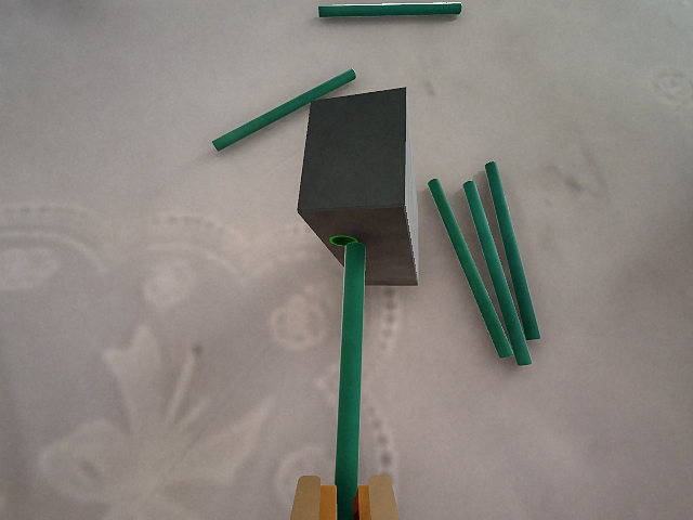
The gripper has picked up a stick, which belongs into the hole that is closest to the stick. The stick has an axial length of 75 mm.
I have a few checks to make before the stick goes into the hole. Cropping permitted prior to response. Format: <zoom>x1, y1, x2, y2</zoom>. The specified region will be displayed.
<zoom>280, 220, 430, 370</zoom>
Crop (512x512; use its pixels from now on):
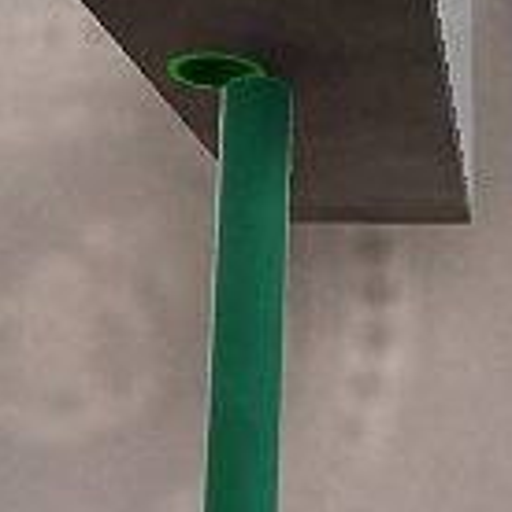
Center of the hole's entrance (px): [216, 72]
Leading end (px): [257, 84]
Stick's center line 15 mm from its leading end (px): [249, 292]
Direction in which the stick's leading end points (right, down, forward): [0.04, -0.97, 0.23]
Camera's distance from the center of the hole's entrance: 8.4 cm
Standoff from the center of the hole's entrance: 1.9 mm
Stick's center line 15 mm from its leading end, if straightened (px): [244, 289]
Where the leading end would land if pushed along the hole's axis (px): [258, 60]
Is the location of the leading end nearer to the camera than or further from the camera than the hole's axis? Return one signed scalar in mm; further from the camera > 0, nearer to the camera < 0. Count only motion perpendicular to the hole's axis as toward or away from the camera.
-3.0
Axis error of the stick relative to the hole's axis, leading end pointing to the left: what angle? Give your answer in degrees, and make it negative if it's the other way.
1
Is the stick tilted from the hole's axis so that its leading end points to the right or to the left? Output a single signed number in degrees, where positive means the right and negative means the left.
-1
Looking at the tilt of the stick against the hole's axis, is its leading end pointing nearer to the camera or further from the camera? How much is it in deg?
Nearer, 5 deg
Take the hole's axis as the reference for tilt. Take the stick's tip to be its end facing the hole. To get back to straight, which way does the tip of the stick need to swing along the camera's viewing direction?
Away from the camera
